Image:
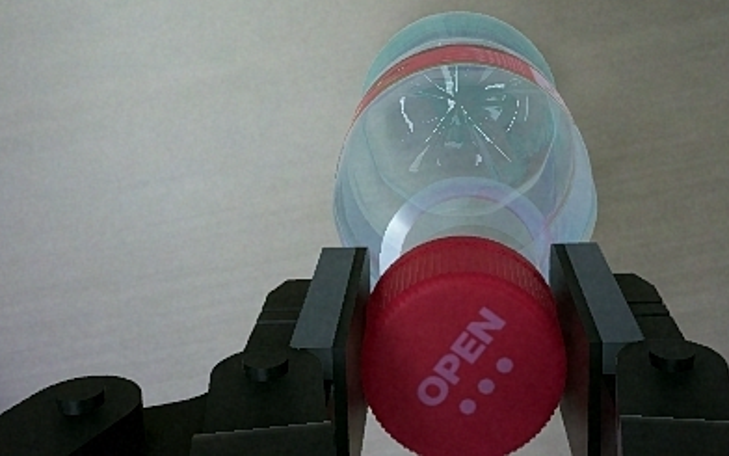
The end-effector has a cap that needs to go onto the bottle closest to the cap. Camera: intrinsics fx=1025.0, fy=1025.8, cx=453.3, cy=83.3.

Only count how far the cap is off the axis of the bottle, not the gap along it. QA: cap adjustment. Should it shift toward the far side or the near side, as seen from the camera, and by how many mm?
Far side, 2.4 mm

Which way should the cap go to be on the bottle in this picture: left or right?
right

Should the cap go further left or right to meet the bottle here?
right

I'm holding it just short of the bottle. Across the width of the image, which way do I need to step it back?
To the right.
